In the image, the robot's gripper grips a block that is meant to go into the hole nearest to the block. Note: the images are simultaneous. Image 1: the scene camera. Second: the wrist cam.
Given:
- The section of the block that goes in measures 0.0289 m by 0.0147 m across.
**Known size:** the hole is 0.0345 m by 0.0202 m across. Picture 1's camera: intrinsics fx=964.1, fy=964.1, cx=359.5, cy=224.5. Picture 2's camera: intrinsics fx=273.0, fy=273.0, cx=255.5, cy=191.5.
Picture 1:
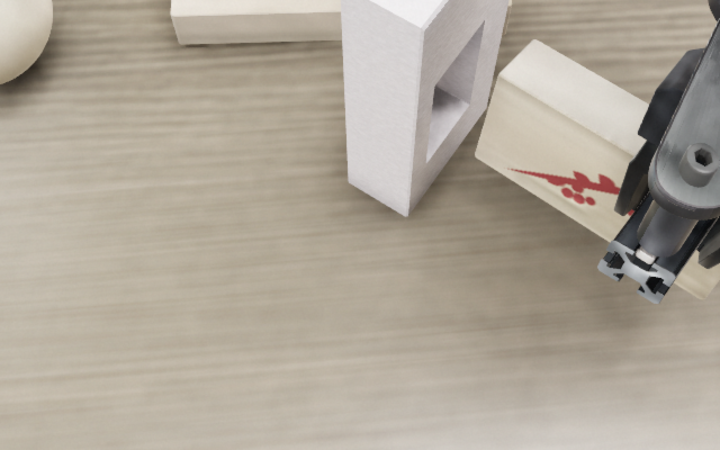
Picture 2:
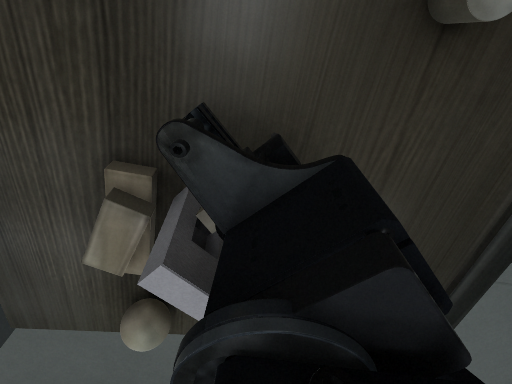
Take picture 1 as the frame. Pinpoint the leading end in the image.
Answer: (502, 99)

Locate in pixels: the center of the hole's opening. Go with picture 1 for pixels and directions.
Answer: (453, 96)

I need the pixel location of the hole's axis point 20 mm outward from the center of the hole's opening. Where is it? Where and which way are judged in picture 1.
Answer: (530, 139)

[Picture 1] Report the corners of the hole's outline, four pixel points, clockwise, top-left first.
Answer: (485, 19), (469, 104), (425, 164), (434, 86)

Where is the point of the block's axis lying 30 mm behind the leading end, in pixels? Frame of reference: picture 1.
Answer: (615, 168)

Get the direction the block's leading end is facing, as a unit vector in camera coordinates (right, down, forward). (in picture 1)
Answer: [-0.79, -0.54, 0.29]

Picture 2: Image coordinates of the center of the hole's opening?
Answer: (208, 231)

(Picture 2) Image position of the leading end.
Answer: (210, 213)

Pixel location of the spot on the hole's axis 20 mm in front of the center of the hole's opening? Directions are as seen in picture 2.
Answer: (230, 213)

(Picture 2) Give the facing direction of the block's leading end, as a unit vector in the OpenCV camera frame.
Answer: [-0.79, 0.54, 0.31]

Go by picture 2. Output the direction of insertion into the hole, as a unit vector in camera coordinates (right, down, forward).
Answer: [-0.74, 0.59, 0.31]

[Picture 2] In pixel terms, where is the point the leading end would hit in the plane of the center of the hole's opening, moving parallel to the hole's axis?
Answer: (200, 222)

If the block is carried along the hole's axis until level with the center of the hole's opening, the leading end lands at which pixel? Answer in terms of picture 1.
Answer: (469, 81)

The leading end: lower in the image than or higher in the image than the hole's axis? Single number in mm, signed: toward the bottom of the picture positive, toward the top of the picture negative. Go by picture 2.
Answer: -7.9

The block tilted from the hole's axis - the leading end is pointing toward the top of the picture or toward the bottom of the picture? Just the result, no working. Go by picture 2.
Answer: Up

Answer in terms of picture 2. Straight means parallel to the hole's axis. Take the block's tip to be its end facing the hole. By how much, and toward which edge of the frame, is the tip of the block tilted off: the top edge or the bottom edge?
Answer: 4° toward the top edge

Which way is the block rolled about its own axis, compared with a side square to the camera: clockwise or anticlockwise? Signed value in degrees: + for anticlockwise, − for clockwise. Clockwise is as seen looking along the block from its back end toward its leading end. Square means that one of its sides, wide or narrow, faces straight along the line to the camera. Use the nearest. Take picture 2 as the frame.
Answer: 12

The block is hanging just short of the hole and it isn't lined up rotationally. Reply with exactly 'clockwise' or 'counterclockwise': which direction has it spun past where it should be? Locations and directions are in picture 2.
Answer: clockwise
